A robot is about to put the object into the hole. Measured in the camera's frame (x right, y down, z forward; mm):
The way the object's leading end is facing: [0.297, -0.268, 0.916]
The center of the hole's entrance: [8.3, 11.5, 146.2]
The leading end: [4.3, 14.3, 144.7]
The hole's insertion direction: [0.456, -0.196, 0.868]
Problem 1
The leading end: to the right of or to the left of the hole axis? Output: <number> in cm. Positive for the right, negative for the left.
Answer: -0.3
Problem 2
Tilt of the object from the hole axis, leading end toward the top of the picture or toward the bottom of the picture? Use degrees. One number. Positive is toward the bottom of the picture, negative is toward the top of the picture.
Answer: -3
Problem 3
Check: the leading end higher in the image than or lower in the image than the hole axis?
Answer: Lower
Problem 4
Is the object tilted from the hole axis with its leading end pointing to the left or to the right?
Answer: Left
